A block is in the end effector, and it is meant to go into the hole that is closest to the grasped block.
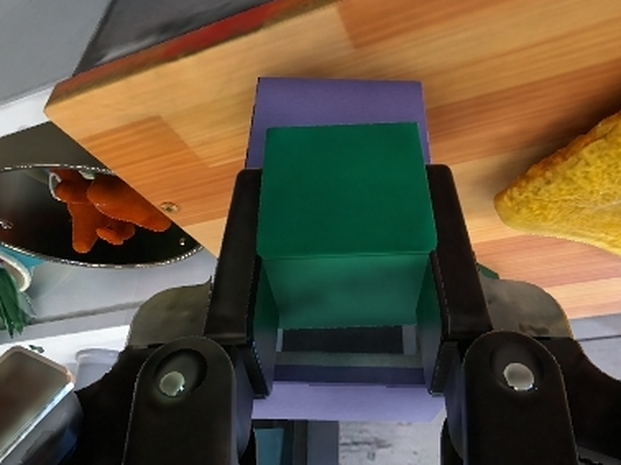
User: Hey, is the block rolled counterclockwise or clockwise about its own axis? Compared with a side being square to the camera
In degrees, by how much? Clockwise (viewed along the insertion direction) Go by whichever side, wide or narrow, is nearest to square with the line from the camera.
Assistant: 0°

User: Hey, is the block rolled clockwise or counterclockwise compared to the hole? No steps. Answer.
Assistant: counterclockwise

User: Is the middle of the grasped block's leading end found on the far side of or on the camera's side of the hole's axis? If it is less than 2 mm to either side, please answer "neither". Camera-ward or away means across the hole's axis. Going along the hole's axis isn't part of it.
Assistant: far side

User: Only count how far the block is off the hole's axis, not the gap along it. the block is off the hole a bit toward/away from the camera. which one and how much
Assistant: away, 3.3 mm

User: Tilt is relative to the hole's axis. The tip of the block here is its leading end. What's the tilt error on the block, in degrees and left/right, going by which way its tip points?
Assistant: 3° right

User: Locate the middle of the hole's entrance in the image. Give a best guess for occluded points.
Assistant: (345, 287)

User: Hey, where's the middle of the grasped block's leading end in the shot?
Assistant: (346, 265)

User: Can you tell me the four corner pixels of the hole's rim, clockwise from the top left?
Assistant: (284, 229), (407, 232), (417, 354), (273, 351)

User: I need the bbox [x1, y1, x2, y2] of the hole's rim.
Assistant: [273, 229, 417, 354]

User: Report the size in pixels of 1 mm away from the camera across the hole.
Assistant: 4.1

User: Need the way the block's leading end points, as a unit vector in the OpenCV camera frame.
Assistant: [0.03, 0.58, 0.81]

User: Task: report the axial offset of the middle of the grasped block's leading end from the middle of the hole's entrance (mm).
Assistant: 4.2

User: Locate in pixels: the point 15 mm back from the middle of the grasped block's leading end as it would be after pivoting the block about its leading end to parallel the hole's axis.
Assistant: (350, 229)

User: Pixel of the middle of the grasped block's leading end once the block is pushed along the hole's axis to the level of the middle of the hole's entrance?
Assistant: (346, 274)
